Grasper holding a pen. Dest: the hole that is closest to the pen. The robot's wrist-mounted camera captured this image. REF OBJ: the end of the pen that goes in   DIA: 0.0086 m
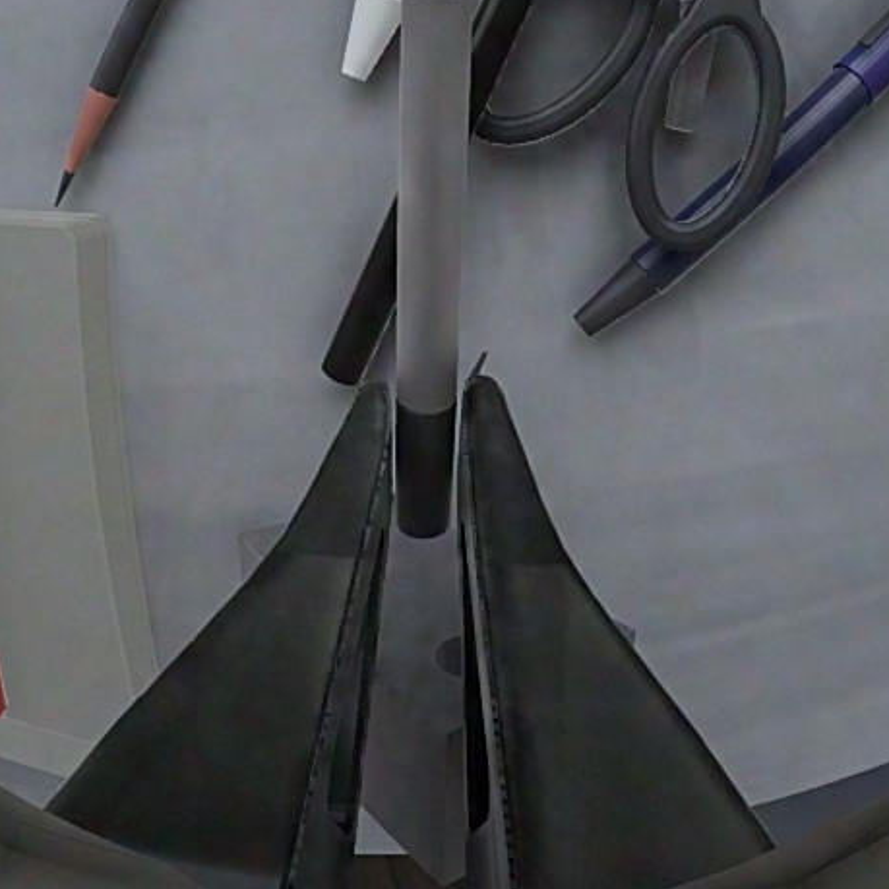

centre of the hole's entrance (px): x=471, y=655
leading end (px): x=423, y=521
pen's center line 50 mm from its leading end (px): x=431, y=217
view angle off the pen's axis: 47°
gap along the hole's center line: 21 mm
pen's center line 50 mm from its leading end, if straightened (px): x=424, y=197
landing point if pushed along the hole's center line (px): x=422, y=626
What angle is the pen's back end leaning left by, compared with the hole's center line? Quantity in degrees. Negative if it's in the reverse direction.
-2
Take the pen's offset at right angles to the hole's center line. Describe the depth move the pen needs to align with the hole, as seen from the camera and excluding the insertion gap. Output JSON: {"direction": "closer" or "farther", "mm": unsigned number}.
{"direction": "closer", "mm": 8}
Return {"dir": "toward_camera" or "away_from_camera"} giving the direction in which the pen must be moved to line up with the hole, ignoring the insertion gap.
{"dir": "toward_camera"}
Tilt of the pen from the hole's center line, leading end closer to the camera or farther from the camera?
farther
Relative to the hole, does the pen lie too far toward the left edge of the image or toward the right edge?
It lies too far toward the left edge.
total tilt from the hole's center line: 14°
